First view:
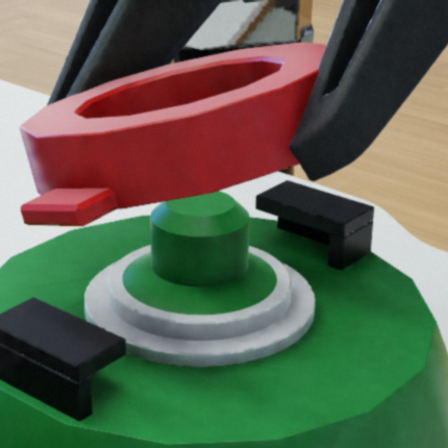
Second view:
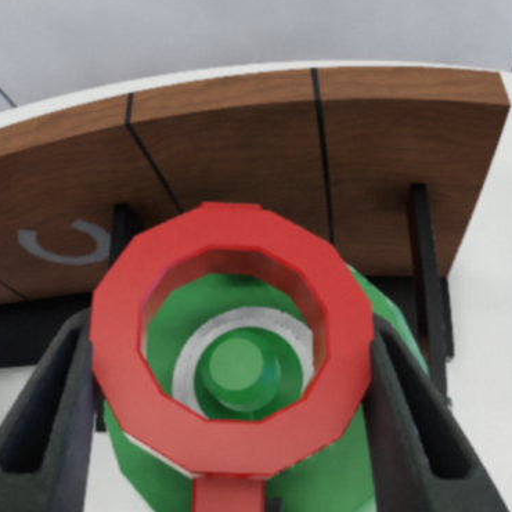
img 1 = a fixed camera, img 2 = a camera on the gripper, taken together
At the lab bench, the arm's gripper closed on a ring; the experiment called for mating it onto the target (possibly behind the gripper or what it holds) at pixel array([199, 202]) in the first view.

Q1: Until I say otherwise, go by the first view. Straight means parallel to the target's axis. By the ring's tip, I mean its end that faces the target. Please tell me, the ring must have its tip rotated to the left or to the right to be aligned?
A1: To the left.
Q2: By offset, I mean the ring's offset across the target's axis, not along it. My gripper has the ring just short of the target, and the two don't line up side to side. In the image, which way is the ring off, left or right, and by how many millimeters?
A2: Left, 0.8 mm
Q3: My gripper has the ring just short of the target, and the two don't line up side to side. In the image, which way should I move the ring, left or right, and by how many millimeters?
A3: Right, 0.8 mm
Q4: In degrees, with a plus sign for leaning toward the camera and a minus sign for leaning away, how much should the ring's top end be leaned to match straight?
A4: +8.0°
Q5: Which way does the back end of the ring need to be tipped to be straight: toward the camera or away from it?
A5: The back end needs to be tipped toward the camera.
